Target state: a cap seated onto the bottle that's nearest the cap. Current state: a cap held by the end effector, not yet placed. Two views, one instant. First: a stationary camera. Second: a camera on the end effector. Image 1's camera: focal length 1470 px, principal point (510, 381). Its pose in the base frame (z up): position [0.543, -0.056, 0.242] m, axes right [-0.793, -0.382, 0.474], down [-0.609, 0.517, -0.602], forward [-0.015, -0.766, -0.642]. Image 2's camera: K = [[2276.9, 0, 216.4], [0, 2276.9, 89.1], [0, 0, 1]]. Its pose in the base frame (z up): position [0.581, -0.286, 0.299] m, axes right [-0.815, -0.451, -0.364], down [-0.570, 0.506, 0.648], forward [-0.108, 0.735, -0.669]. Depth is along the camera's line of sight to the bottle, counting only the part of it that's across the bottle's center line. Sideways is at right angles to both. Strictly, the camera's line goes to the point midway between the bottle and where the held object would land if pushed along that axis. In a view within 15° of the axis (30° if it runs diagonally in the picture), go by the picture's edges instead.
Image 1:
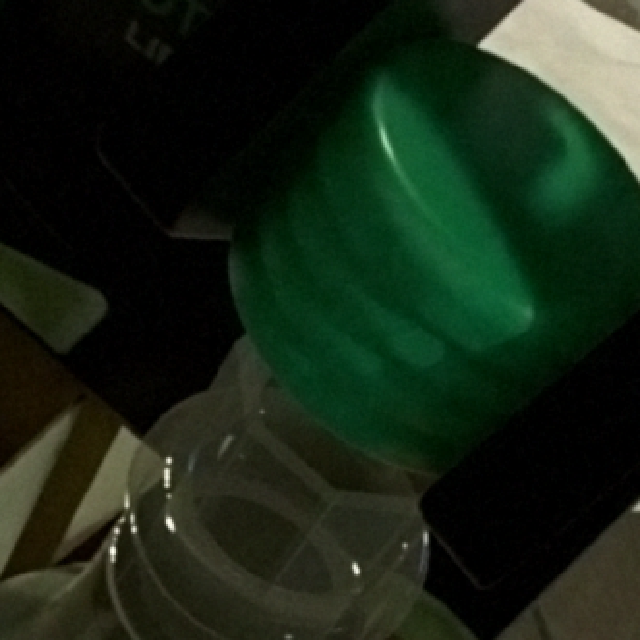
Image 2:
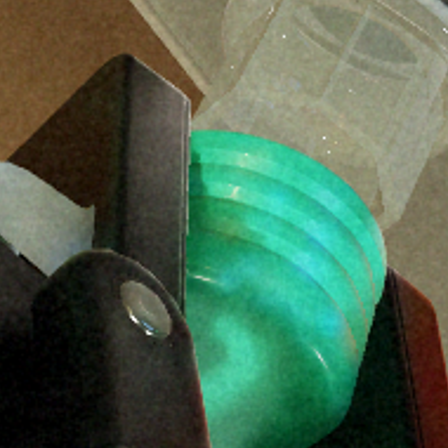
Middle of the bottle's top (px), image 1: (362, 403)
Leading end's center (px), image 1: (388, 327)
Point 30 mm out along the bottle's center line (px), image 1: (561, 115)
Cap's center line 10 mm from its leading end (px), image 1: (468, 241)
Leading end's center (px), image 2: (243, 230)
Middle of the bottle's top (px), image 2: (293, 172)
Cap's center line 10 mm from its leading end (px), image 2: (215, 315)
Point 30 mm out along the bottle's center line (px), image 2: (166, 421)
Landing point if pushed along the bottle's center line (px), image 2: (276, 166)
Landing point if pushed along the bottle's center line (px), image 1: (341, 396)

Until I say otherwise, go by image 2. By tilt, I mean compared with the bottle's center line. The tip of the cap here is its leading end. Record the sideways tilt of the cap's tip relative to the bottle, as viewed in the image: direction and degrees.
Left, 7°

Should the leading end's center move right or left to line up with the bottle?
Right

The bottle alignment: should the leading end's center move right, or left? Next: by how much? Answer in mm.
2 mm right
